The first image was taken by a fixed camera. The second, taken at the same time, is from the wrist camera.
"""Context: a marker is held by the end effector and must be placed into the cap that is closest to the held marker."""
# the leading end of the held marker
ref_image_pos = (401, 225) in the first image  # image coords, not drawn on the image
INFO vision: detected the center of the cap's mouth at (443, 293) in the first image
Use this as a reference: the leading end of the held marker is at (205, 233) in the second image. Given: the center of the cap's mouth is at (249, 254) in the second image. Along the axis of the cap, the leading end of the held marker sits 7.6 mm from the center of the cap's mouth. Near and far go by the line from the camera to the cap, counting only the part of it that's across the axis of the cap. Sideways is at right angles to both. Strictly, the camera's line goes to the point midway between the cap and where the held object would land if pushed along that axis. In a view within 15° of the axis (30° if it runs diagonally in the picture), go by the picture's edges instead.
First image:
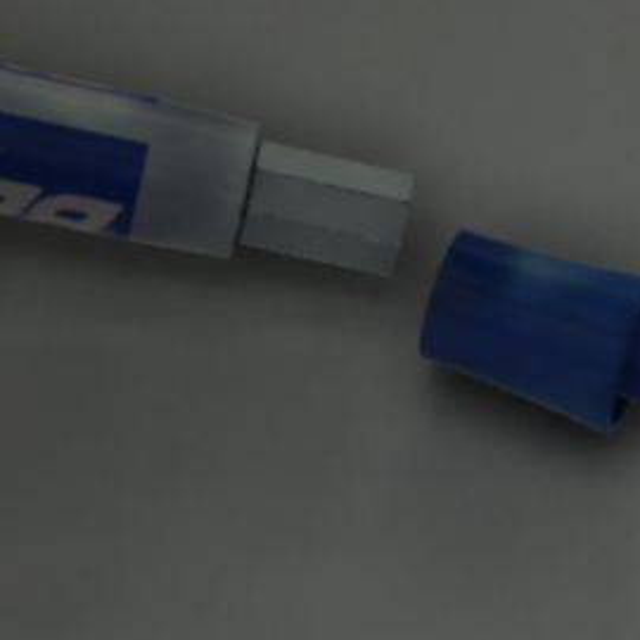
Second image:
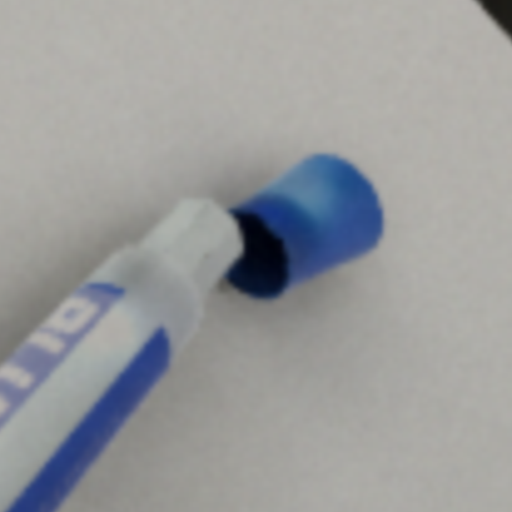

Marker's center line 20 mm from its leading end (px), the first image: (233, 188)
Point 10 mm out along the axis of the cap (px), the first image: (362, 267)
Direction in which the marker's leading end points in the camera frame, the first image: [0.97, 0.21, 0.14]
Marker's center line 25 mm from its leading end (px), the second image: (134, 314)
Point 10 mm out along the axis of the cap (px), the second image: (210, 277)
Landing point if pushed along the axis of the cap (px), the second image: (235, 217)
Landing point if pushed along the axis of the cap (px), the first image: (462, 245)
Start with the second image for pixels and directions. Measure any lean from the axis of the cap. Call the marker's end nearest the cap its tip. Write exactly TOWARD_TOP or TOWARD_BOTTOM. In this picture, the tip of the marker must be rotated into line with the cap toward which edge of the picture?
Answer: TOWARD_BOTTOM
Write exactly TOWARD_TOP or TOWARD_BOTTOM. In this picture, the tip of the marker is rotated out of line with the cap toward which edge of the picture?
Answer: TOWARD_TOP
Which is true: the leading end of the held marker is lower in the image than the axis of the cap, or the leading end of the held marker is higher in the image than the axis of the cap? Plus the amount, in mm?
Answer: 6.2 mm higher
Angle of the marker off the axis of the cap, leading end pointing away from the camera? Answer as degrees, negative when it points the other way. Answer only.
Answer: 9
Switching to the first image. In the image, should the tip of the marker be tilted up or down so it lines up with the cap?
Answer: down
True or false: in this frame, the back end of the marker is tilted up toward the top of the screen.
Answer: False
